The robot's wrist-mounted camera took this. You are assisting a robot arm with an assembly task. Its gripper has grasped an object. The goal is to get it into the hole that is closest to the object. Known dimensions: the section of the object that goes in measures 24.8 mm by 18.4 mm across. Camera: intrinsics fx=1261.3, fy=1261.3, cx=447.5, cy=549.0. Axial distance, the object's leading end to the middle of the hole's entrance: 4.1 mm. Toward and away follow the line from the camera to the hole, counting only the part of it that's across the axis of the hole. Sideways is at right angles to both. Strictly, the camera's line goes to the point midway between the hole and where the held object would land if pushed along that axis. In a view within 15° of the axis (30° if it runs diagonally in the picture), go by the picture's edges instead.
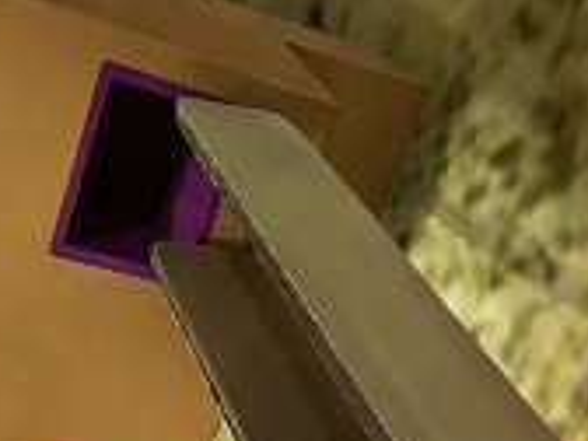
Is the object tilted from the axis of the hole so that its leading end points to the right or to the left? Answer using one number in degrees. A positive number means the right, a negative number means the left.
0
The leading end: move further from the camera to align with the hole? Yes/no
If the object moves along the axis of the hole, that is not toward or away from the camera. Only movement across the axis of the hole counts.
No
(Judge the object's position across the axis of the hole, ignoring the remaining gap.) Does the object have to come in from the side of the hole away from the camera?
Yes
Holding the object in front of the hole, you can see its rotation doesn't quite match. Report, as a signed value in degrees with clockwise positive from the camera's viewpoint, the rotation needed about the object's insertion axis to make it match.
+8 degrees
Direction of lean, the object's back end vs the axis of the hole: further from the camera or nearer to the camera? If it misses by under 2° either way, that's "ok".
ok
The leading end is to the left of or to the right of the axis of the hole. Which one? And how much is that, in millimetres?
Right, 8 mm
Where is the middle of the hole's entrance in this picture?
(150, 182)
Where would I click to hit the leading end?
(214, 184)
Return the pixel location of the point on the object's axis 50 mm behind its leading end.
(310, 333)
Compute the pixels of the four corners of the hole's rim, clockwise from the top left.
(110, 78), (238, 120), (185, 275), (62, 243)
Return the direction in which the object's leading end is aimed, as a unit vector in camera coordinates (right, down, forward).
[-0.37, -0.58, 0.73]
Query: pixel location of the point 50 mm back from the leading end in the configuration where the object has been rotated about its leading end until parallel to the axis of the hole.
(308, 335)
